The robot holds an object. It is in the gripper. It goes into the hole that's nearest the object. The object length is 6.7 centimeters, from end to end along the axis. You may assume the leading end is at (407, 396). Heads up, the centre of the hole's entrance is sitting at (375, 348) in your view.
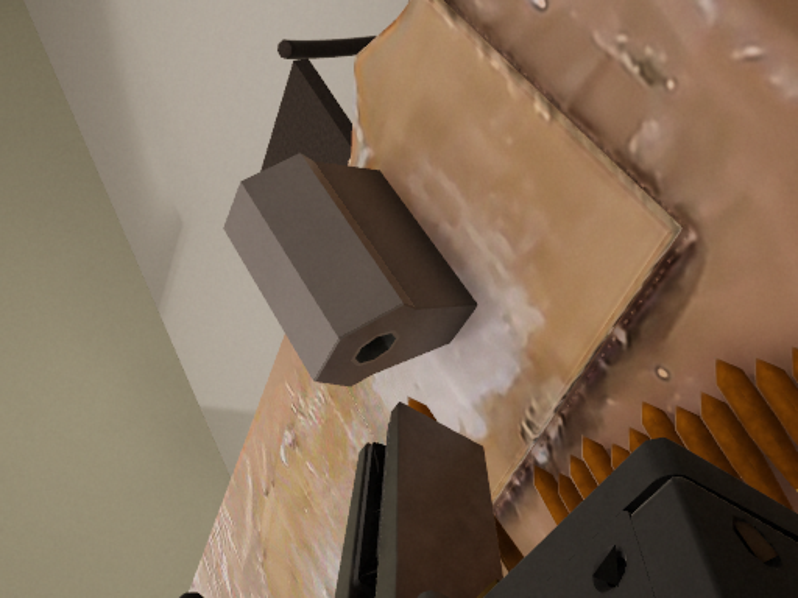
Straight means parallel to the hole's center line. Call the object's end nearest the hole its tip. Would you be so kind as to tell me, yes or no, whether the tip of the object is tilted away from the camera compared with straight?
No
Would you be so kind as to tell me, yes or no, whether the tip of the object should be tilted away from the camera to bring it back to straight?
Yes
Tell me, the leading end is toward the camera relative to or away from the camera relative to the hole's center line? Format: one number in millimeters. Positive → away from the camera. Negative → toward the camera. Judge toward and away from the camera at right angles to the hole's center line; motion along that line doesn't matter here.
+3.3
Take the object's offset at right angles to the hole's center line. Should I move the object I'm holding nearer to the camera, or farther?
I should move it nearer.
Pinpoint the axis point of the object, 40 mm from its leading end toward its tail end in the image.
(494, 530)
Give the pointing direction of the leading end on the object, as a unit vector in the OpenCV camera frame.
[-0.53, -0.79, 0.32]
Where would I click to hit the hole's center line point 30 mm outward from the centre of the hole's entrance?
(435, 441)
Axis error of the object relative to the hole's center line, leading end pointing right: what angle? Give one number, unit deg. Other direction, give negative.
0.0
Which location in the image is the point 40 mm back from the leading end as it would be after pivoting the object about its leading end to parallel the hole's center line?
(493, 529)
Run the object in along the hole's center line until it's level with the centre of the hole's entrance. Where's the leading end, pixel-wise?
(378, 352)
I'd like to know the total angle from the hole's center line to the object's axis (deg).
6.0°
